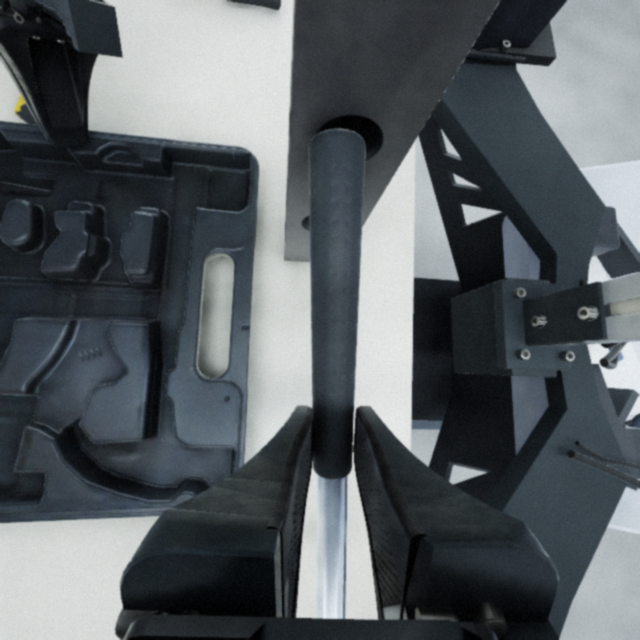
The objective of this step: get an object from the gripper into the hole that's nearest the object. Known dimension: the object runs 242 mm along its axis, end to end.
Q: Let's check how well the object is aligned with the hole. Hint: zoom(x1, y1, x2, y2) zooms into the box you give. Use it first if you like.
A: zoom(140, 60, 480, 400)
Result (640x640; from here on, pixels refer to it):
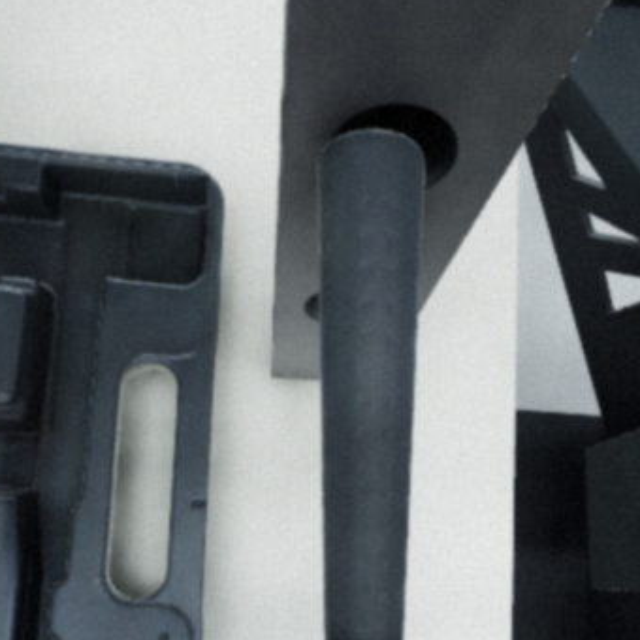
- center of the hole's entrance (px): (392, 156)
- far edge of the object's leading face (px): (372, 183)
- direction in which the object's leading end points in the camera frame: [0.02, -1.00, -0.03]
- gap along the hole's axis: 2.1 mm
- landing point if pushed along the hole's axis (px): (370, 147)
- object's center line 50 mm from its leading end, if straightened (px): (370, 387)

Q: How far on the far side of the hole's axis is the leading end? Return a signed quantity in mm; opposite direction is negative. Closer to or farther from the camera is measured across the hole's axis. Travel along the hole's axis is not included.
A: -2.9

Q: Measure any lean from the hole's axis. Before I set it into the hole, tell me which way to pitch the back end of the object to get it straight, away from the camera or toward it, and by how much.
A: Toward the camera by 10°

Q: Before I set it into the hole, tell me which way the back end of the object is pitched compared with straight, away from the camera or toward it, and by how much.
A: Away from the camera by 10°

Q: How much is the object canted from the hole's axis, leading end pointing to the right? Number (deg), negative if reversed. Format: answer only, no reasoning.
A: 1
